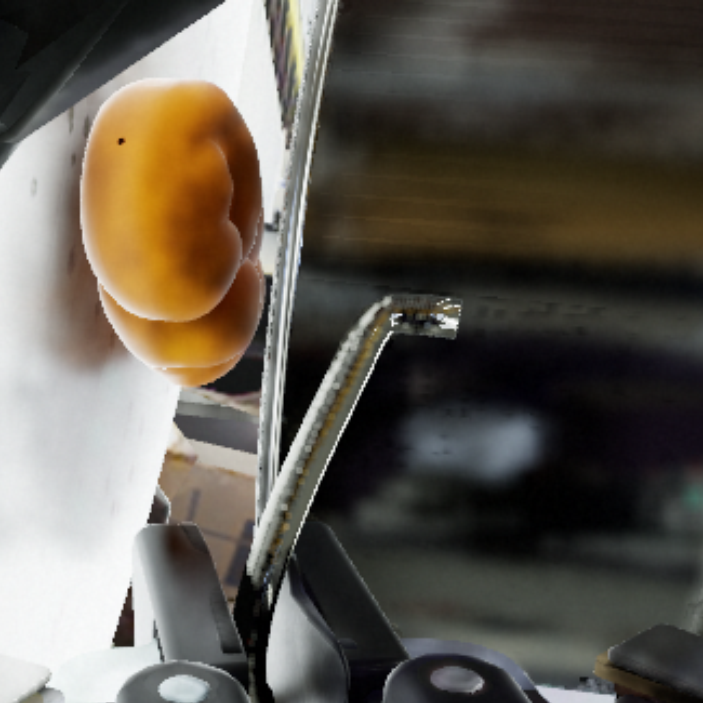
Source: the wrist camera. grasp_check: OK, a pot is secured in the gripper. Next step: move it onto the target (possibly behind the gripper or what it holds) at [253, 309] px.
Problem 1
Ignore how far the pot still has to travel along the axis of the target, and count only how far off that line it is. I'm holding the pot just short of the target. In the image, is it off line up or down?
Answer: up

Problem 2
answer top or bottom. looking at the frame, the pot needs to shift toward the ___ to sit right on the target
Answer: bottom

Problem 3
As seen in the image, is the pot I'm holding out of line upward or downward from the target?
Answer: upward
